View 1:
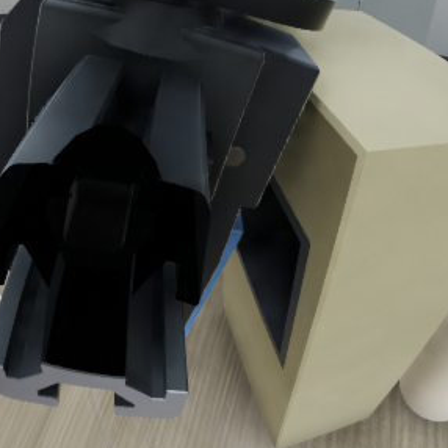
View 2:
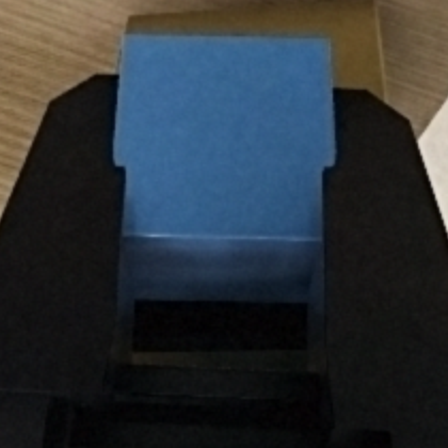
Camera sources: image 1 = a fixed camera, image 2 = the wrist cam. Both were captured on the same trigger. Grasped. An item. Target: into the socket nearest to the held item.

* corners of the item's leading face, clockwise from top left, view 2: [136, 121], [311, 124], [319, 304], [123, 300]
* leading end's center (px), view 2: [222, 207]

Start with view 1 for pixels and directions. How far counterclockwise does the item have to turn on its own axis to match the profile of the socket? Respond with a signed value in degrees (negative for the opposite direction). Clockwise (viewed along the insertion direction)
-1.8
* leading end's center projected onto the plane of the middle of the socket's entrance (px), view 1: [253, 227]

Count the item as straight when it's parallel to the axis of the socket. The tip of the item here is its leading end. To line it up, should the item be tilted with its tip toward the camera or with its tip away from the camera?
Tilt it 10.5° with its tip toward the camera.

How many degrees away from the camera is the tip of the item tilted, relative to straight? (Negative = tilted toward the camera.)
10.5°
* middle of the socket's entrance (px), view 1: [258, 241]
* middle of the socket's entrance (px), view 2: [209, 247]

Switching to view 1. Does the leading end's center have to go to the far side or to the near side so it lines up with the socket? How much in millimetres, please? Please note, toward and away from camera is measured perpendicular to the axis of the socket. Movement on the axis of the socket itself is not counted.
near side, 2.3 mm
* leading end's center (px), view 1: [206, 235]

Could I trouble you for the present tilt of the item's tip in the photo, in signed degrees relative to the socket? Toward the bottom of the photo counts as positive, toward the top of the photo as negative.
+22.5°

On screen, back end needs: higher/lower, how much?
Lower, 22.5°
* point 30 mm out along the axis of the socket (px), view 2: [180, 113]
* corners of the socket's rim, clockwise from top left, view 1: [239, 123], [300, 243], [279, 354], [235, 240]
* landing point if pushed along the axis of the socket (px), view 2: [230, 248]
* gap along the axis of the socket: 9.7 mm
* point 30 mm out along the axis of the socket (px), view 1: [107, 266]
